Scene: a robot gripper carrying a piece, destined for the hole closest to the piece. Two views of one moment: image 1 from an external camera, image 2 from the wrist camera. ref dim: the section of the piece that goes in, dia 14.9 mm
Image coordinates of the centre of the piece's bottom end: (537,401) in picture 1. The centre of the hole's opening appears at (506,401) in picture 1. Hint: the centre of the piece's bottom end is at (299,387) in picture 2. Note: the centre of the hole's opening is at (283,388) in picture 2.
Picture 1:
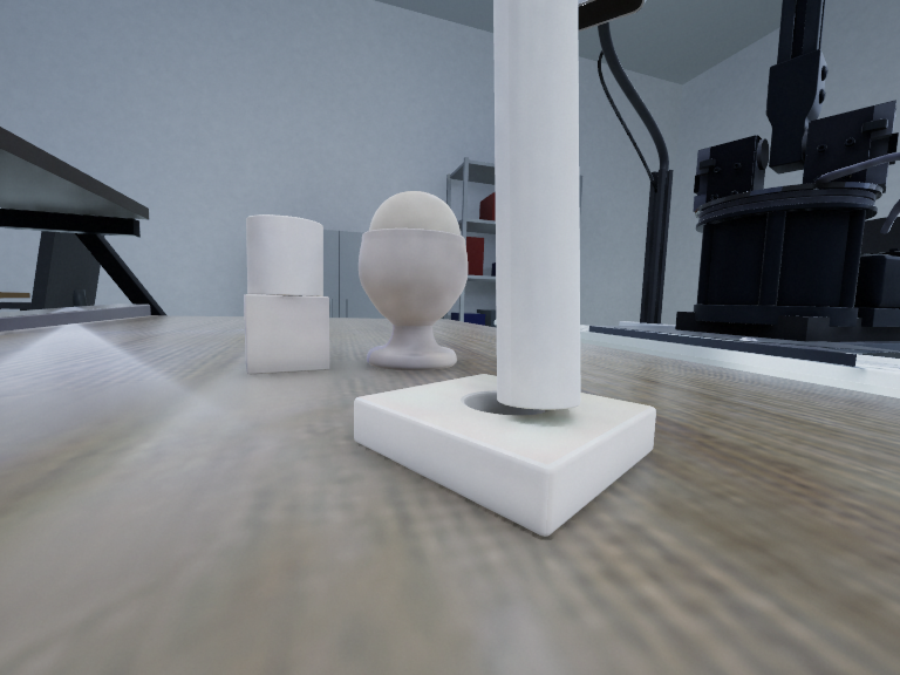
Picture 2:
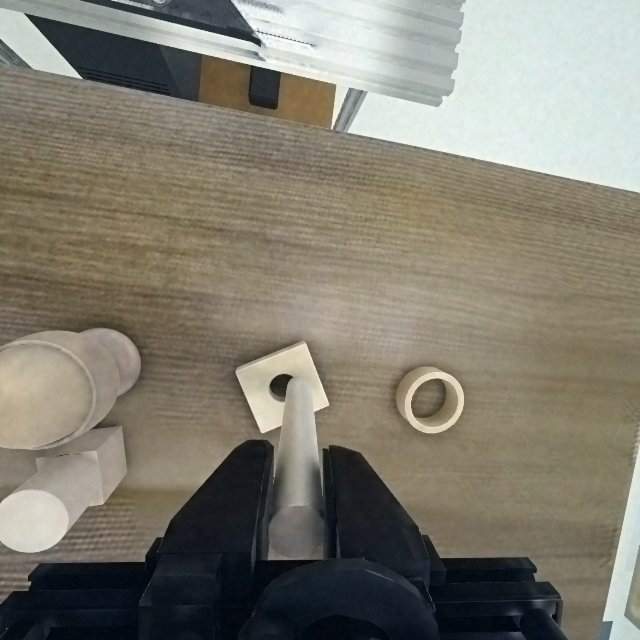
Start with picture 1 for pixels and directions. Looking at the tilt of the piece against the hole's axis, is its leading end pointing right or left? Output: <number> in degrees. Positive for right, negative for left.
2.2
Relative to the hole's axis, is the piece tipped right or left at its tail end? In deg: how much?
left, 2.2°
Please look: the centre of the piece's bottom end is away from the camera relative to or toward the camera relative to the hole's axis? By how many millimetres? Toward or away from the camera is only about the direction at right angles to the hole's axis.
toward, 7 mm
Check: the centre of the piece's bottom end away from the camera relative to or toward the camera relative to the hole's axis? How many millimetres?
toward, 7 mm
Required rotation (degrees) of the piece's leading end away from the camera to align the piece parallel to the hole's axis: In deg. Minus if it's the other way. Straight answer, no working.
4.2
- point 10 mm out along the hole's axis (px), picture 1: (508,353)
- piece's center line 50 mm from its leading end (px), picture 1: (540,126)
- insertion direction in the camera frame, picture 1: [-0.03, 0.99, 0.10]
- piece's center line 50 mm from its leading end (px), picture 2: (300,420)
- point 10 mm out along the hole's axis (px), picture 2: (284,393)
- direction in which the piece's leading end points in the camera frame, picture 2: [-0.07, -0.09, 0.99]
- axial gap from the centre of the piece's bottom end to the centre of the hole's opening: 2 mm
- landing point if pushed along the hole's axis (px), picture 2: (298,386)
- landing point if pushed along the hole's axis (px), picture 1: (537,414)
